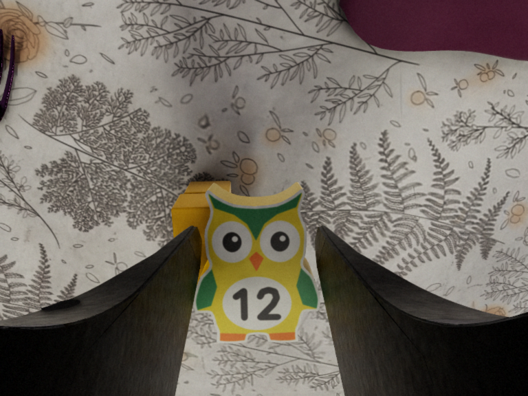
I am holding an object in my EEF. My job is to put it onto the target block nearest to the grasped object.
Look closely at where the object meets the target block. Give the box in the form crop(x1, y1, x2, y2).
crop(80, 106, 370, 396)
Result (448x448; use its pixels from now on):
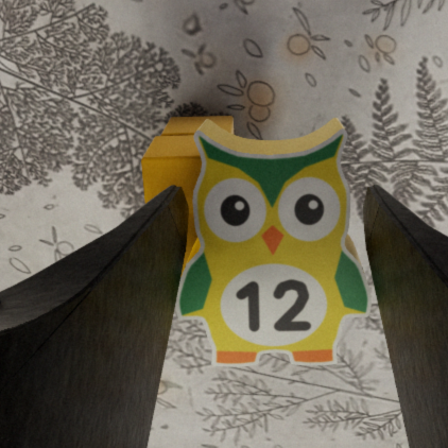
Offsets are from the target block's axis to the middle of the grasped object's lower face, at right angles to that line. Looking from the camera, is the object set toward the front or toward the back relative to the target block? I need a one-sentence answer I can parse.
It is set toward the front.
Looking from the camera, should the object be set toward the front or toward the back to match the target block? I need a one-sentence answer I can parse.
It should be set toward the back.
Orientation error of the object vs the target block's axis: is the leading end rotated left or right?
right
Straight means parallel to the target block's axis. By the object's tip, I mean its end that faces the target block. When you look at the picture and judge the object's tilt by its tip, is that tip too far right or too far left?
The tip is too far right.
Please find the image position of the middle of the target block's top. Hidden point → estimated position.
(188, 230)
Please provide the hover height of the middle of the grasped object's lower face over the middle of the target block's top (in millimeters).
7 mm
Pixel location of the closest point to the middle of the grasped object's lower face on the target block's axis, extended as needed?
(186, 241)
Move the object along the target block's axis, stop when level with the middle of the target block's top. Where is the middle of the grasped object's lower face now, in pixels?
(272, 219)
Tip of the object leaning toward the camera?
No
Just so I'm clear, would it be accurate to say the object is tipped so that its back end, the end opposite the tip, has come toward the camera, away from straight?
Yes
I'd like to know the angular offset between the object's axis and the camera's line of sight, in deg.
21 degrees
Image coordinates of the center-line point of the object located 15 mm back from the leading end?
(272, 248)
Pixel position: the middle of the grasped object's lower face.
(273, 229)
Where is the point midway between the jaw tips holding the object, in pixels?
(272, 178)
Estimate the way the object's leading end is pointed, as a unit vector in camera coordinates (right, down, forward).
[-0.01, -0.21, 0.98]
